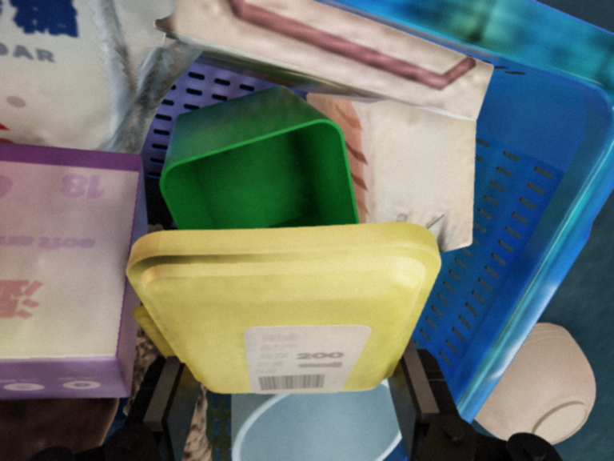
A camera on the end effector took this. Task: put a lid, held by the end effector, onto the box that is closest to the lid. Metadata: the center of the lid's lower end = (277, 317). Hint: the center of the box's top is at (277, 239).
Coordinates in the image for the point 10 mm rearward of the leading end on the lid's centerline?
(276, 350)
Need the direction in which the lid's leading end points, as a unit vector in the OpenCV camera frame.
[-0.01, -0.80, 0.60]
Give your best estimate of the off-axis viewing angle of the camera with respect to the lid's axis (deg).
65
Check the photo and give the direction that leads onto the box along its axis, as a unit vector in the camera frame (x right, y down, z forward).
[-0.25, -0.49, 0.83]
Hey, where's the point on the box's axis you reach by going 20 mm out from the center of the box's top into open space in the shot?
(288, 268)
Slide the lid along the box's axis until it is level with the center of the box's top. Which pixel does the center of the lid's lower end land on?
(254, 239)
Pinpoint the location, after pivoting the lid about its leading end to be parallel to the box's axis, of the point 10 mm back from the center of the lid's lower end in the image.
(283, 341)
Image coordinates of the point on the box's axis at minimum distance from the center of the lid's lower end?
(306, 316)
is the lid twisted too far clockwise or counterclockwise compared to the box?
clockwise
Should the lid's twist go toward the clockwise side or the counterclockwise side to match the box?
counterclockwise
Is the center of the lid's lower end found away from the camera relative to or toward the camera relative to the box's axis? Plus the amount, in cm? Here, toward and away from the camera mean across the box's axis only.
0.3 cm toward
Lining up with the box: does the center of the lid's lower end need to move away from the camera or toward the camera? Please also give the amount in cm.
0.3 cm away
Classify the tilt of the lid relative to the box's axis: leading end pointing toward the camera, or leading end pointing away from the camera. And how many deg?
20 deg toward
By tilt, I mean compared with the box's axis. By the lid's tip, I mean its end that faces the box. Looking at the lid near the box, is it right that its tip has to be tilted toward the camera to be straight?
No
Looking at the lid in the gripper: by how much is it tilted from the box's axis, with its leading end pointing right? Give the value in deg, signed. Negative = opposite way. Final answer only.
17
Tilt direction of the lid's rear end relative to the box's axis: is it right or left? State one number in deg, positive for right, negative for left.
-17
